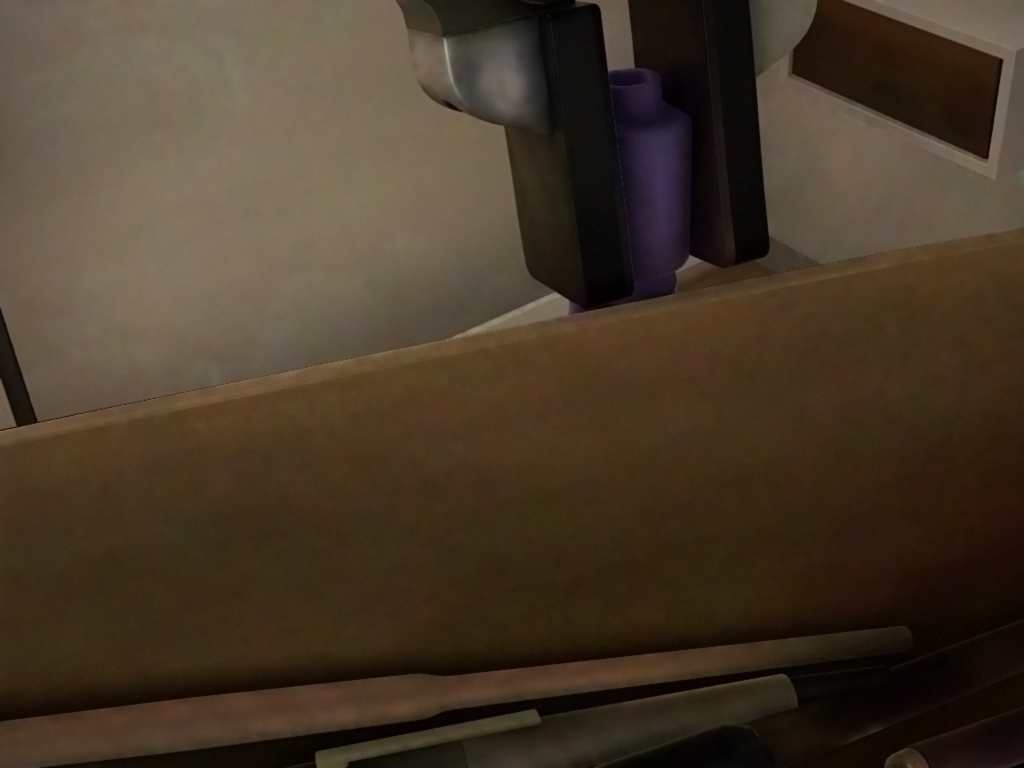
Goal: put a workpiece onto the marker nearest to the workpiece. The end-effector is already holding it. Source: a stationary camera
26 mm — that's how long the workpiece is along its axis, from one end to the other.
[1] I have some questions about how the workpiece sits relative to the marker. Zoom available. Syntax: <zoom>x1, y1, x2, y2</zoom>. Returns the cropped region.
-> <zoom>370, 0, 840, 470</zoom>
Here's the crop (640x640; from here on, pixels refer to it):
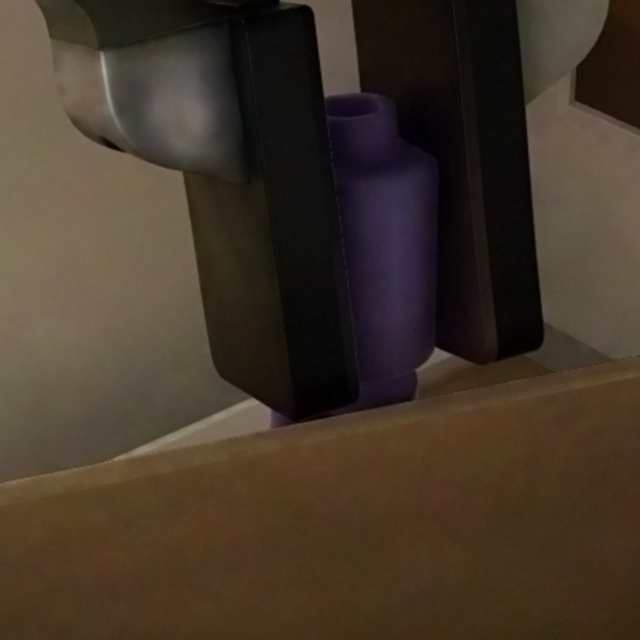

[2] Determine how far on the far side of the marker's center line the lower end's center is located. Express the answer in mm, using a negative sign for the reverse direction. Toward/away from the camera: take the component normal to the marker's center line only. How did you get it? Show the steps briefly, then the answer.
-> Lower end at (358, 352), marker at (345, 375)
Gap along the axis ≈ 7.4 mm
Pushed straight on, it lands at (356, 411)
Its miss has a component of 35.7 px towards the camera
Scale that way ≈ 5.21 px/mm
Offset = 35.7 / 5.21 = 6.9 mm
=> -6.9

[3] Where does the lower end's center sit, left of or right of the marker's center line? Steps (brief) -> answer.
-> Lower end at (358, 352), marker at (345, 375)
Gap along the axis ≈ 7.4 mm
Pushed straight on, it lands at (356, 411)
Its miss has a component of 11.7 px right
Scale that way ≈ 9.39 px/mm
Offset = 11.7 / 9.39 = 1.2 mm
=> Right

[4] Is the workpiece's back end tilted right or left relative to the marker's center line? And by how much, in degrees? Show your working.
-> Lower end at (358, 352)
20 mm back along its center line: (349, 166)
If it were straight, that would be at (366, 176)
The difference has a component of 16.6 px left
At about 10.35 px/mm, that's 16.6 / 10.35 = 1.6 mm
Its back end leans asin(1.6 / 20) = 5° that way, so its lower end points right
=> 5 degrees left

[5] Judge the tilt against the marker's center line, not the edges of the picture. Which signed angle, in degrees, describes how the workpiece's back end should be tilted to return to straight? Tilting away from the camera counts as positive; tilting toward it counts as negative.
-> -7°

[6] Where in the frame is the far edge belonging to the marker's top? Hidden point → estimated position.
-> (347, 337)

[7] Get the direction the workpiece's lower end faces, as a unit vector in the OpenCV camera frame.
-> [0.09, 0.86, 0.50]
